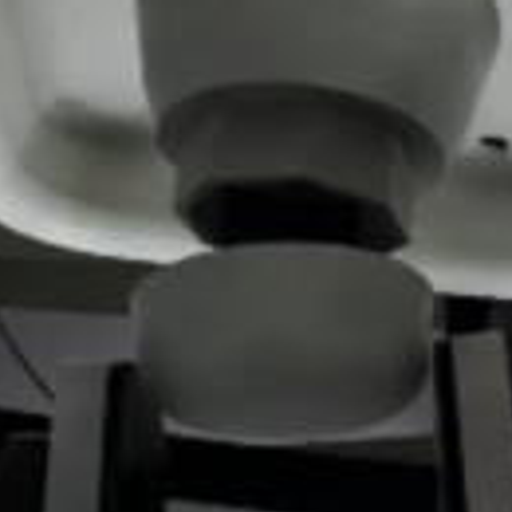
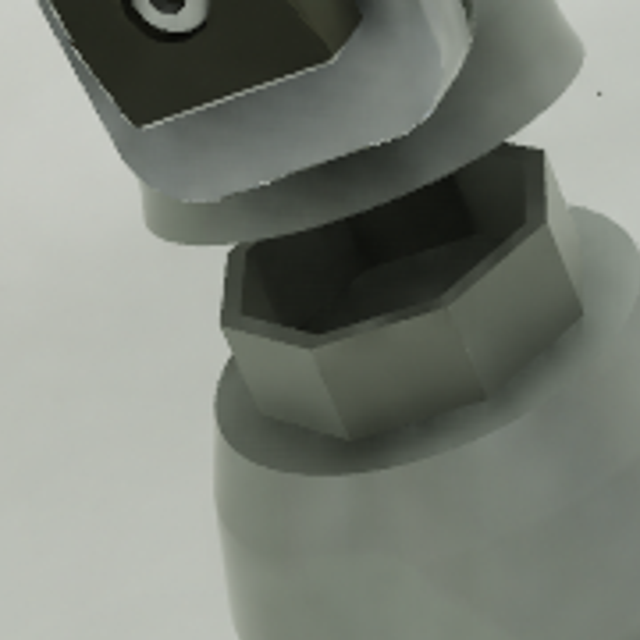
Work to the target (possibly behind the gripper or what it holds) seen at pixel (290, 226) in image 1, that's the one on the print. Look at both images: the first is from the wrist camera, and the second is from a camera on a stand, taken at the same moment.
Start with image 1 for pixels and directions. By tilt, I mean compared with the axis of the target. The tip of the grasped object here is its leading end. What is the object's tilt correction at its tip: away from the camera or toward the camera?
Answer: The tip needs 3° toward the camera.
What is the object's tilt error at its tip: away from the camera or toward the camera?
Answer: The tip is off by 3° away from the camera.
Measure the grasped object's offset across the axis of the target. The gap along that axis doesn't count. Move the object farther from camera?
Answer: No
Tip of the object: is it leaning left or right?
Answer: Left.
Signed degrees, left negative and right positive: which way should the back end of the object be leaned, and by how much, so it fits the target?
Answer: -8°
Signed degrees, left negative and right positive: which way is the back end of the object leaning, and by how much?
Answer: +8°
